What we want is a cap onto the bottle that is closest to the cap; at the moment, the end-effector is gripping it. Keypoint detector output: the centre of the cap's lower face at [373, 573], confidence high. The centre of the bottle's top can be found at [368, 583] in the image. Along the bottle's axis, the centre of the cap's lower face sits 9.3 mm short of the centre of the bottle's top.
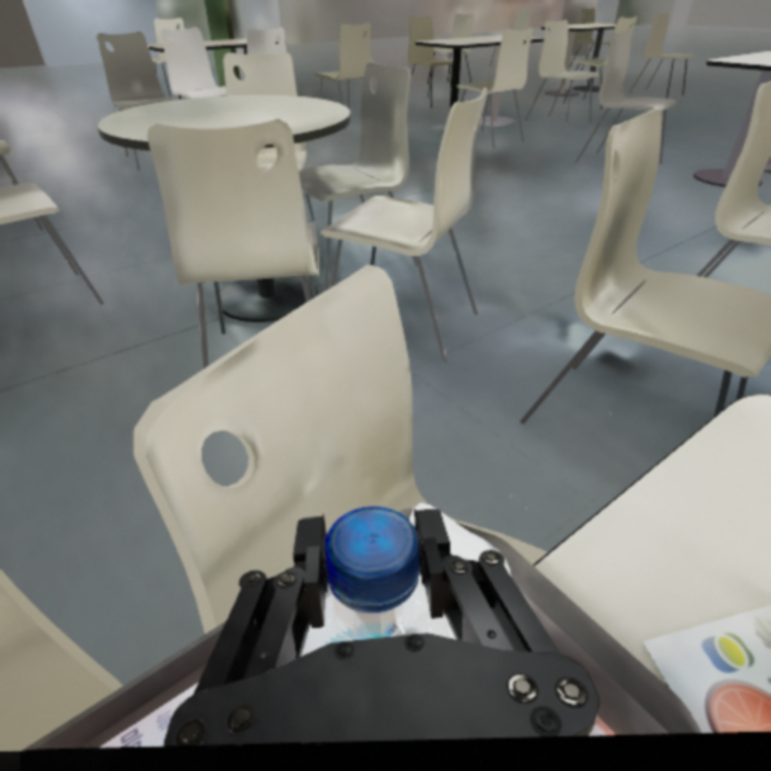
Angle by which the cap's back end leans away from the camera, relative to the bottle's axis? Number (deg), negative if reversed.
7.2
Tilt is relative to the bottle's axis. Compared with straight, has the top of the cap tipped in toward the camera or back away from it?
It has tipped 7.2 degrees back away from the camera.
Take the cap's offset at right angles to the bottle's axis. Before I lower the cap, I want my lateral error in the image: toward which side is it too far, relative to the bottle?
The right.
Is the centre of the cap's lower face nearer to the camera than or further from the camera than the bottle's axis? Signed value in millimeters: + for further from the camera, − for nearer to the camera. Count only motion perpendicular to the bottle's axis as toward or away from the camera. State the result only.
-2
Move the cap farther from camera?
Yes
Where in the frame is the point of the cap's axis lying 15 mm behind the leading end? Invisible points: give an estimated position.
[372, 542]
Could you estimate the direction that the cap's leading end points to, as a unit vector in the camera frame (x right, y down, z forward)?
[0.02, 0.86, 0.52]
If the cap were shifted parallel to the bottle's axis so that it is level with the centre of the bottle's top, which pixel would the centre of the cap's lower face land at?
[374, 587]
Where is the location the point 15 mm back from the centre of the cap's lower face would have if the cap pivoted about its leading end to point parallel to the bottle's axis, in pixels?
[372, 547]
